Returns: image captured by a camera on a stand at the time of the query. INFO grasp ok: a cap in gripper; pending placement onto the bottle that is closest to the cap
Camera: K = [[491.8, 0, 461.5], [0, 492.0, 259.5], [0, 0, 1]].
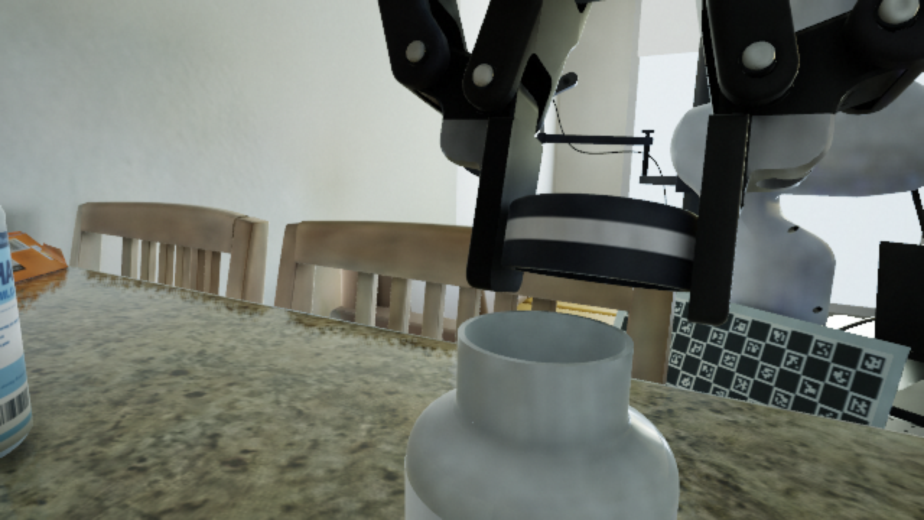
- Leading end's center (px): (593,279)
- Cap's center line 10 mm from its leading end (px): (599,232)
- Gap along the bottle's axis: 7.2 mm
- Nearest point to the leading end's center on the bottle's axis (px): (545,295)
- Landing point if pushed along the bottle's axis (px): (591,312)
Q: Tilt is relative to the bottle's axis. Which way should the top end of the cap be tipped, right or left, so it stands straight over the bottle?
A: It should be tipped left.
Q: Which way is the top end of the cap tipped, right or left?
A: It's tipped right.
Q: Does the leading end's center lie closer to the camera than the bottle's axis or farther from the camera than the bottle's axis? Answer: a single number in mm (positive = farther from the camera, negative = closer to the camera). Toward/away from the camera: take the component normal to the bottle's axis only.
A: 17.5
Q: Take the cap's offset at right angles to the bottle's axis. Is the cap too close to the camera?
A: No.
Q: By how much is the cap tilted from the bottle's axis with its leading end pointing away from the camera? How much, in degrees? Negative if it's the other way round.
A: -13
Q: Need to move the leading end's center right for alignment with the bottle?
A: No
